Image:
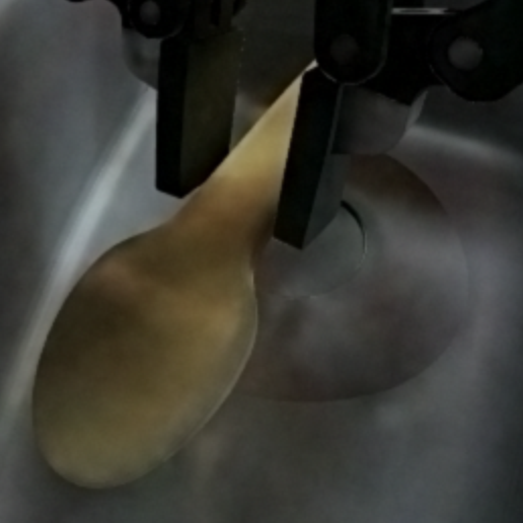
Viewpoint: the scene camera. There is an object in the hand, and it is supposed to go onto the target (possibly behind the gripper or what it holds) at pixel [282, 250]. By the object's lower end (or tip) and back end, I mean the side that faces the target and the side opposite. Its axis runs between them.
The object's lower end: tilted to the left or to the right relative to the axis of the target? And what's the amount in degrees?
Left, 1.5°
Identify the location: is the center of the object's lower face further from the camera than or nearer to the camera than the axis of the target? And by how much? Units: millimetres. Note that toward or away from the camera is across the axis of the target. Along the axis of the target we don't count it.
Further, 4.3 mm
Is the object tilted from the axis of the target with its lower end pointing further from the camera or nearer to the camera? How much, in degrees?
Nearer, 0.3°
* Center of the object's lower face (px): (270, 193)
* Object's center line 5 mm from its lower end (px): (269, 180)
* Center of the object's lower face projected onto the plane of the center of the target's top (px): (277, 238)
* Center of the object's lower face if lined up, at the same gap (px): (276, 207)
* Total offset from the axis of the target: 4.4 mm
